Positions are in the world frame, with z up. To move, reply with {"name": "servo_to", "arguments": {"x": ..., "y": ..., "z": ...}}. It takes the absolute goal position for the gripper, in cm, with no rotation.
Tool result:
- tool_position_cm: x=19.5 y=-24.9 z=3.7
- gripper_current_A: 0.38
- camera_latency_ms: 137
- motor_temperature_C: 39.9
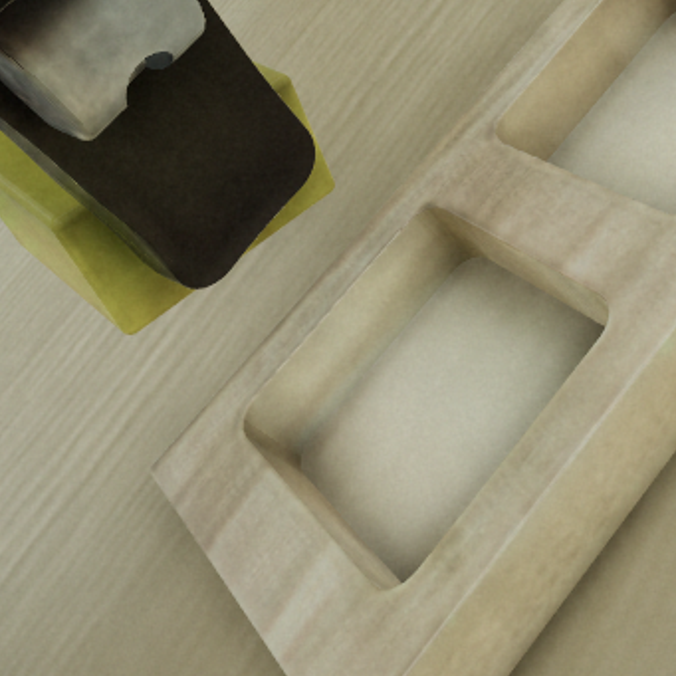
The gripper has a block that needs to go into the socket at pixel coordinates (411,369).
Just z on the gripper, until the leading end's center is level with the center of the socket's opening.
{"name": "servo_to", "arguments": {"x": 19.5, "y": -24.9, "z": 1.9}}

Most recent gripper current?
0.38 A

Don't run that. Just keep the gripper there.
{"name": "servo_to", "arguments": {"x": 19.5, "y": -24.9, "z": 3.7}}
